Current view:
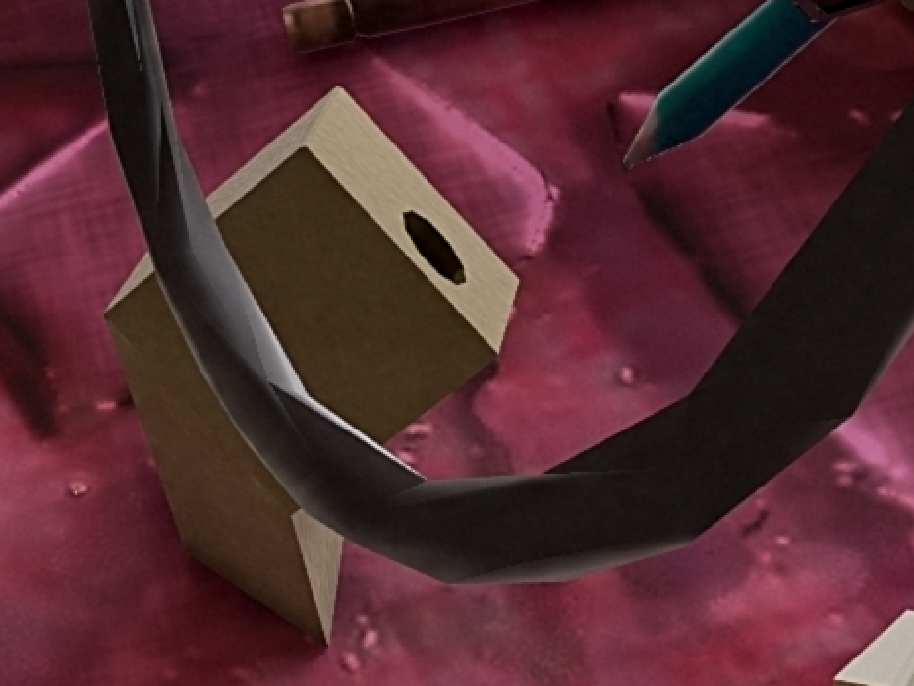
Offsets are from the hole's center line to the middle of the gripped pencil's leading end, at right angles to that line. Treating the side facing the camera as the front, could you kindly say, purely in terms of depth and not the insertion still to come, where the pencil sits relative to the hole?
In front of it

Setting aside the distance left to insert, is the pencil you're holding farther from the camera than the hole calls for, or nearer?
Nearer

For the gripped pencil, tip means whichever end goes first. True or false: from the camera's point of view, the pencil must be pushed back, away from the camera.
True

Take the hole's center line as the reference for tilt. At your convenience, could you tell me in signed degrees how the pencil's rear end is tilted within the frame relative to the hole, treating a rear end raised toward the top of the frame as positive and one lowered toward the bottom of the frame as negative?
+2°

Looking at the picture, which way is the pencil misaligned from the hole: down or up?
Down

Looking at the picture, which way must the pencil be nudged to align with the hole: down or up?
Up

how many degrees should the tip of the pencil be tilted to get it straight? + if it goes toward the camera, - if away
+3°

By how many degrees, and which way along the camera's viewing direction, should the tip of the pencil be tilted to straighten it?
3° toward the camera
